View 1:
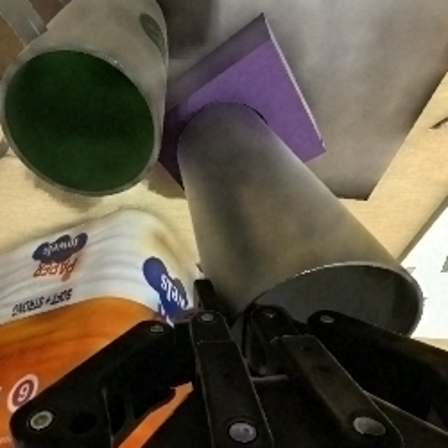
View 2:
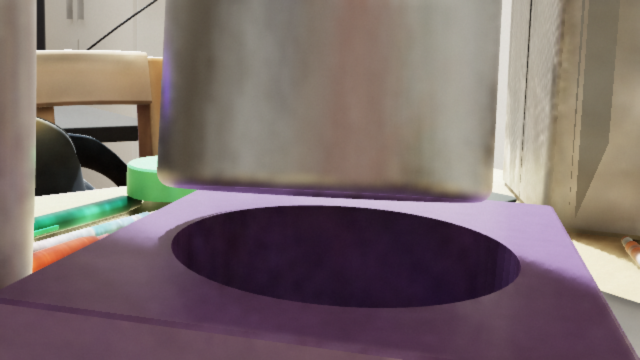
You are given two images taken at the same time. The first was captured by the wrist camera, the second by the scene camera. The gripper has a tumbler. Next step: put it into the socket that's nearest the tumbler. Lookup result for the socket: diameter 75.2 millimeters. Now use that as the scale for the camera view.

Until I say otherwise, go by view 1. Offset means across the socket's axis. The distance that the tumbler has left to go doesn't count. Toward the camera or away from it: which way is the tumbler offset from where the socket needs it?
Toward

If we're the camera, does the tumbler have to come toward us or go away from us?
away from us

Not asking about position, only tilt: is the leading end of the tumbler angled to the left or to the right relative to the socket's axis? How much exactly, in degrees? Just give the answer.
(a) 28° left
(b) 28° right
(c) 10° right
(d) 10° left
d

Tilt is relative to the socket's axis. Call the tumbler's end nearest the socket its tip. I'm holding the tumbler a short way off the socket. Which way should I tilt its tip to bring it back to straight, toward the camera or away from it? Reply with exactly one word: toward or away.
toward

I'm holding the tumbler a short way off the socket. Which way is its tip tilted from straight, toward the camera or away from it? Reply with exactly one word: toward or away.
away
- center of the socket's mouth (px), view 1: [224, 147]
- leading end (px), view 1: [221, 149]
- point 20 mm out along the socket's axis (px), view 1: [225, 161]
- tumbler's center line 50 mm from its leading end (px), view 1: [236, 177]
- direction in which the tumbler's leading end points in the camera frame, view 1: [-0.08, -0.64, 0.76]
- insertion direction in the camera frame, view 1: [0.07, -0.77, 0.64]
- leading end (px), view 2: [323, 195]
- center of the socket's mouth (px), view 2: [344, 244]
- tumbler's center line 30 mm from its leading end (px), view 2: [330, 60]
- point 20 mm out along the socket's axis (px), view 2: [350, 155]
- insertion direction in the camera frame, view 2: [-0.05, 0.98, 0.19]
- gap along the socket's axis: 10.5 mm
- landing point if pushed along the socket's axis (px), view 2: [321, 241]
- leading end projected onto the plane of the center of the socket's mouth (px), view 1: [221, 141]

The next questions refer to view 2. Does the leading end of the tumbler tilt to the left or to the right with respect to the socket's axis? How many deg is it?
0°
